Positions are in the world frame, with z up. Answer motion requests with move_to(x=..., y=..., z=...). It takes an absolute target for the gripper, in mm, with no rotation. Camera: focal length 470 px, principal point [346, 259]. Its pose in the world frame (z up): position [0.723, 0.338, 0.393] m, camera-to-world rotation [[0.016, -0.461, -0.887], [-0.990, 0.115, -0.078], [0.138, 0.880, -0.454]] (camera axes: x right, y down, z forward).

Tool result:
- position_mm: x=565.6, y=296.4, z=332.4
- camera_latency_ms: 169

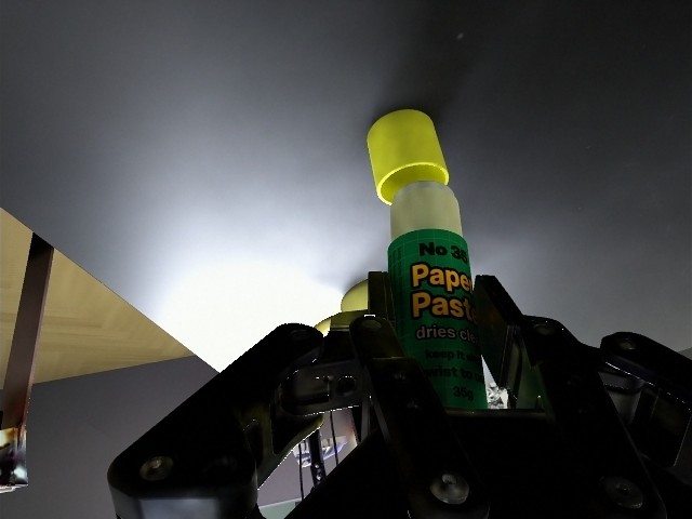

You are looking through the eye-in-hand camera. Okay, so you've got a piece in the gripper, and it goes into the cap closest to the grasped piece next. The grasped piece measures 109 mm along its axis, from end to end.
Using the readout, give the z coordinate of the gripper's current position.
332.4
